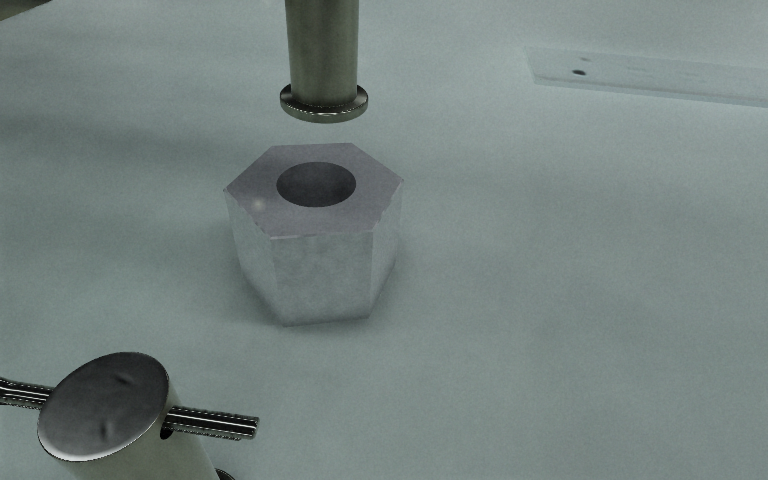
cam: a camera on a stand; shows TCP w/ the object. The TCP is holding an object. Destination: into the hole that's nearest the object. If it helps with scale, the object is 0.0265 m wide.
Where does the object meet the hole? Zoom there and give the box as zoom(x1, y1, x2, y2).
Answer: zoom(150, 0, 530, 380)
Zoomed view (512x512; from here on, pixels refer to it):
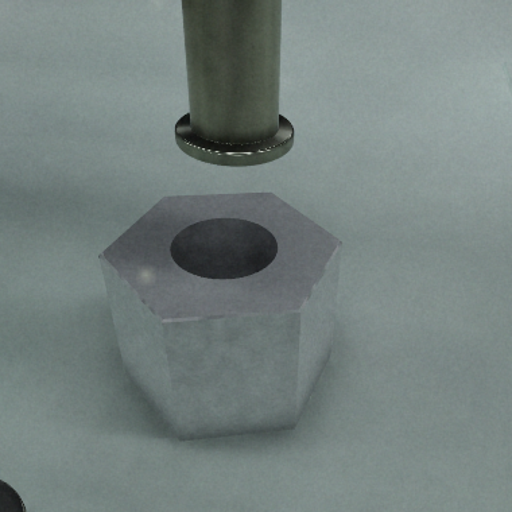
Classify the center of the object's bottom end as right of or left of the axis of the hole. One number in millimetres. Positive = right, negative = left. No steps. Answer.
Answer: +3.7
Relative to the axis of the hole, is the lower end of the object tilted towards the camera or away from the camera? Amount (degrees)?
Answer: towards, 0.4°
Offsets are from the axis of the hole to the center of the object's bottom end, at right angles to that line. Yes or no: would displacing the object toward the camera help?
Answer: No
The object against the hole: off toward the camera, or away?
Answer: toward the camera
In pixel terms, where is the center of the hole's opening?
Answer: (224, 246)
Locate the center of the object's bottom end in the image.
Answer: (235, 140)
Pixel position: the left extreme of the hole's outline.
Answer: (170, 248)
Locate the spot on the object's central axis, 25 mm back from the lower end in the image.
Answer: (232, 21)
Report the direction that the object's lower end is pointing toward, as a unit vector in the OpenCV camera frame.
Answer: [-0.07, 0.75, 0.66]
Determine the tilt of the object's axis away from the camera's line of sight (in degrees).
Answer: 65.1°
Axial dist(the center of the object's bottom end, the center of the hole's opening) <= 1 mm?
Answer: no
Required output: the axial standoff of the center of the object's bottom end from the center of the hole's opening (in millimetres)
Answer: 30.6 mm
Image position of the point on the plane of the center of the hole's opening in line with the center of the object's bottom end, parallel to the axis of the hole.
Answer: (239, 251)
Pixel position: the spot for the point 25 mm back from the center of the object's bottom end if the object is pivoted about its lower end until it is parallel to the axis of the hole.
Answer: (231, 21)
